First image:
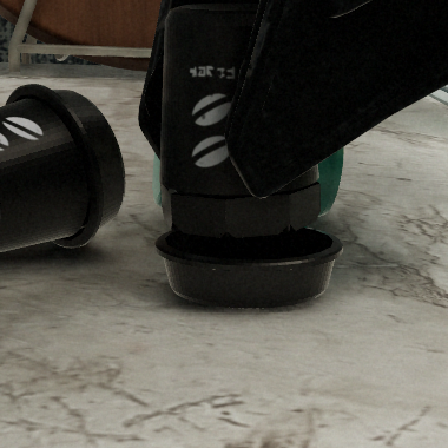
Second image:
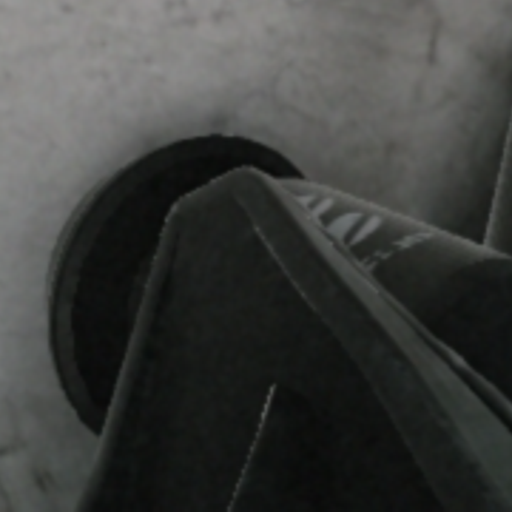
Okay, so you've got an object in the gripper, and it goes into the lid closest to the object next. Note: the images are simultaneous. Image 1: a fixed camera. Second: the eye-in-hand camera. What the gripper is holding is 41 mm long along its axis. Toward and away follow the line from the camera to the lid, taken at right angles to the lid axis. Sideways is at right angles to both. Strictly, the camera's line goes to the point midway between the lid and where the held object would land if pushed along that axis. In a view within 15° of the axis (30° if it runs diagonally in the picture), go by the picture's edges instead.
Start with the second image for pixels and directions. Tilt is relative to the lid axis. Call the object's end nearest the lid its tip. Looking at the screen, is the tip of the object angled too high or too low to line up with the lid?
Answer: Too low

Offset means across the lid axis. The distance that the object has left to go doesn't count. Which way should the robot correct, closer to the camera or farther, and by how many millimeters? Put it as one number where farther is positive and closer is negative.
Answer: -2.8 mm
